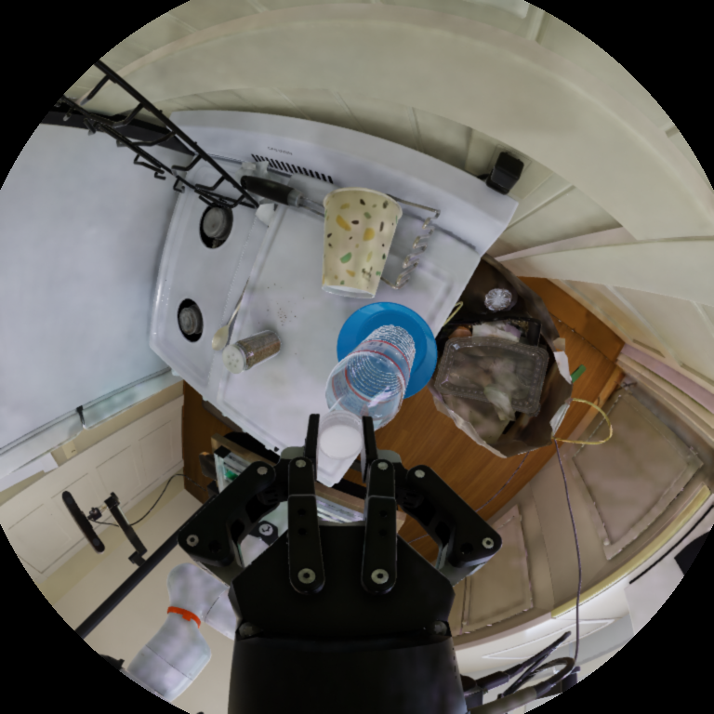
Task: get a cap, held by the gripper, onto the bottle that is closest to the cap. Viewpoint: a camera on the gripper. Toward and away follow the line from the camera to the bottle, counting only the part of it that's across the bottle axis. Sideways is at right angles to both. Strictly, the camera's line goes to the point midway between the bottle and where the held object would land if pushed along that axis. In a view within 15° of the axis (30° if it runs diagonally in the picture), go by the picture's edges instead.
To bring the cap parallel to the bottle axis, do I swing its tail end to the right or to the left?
Left

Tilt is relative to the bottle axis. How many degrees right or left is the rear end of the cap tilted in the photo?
18.3° right.

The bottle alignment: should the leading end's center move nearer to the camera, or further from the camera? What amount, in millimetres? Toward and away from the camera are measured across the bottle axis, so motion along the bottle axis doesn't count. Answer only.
Nearer, 1 mm
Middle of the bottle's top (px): x=344, y=421
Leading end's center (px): x=340, y=429
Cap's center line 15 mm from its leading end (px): x=340, y=443
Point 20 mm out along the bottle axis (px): x=334, y=437
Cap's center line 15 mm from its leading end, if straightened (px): x=331, y=442
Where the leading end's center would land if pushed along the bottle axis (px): x=345, y=422
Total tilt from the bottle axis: 20.3°
